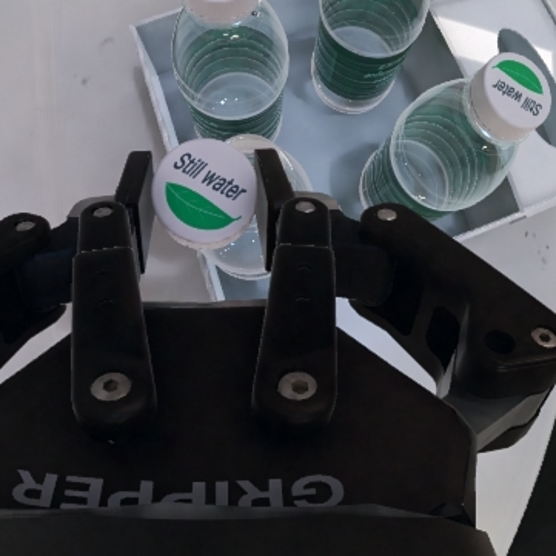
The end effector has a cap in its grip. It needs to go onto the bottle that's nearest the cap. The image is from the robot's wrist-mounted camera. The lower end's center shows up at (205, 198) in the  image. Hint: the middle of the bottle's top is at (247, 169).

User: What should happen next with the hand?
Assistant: Tilt the cap's top 5° left, pivoting on its lower end. Move the cap 13.7 mm right and 10.9 mm up in the image. Then guide it straight on.
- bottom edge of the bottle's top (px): (248, 206)
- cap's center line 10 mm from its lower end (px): (205, 192)
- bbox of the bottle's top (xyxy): [209, 133, 284, 206]
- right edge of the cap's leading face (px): (256, 197)
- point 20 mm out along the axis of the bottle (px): (246, 151)
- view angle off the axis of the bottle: 15°
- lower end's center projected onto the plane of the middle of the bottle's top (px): (207, 202)
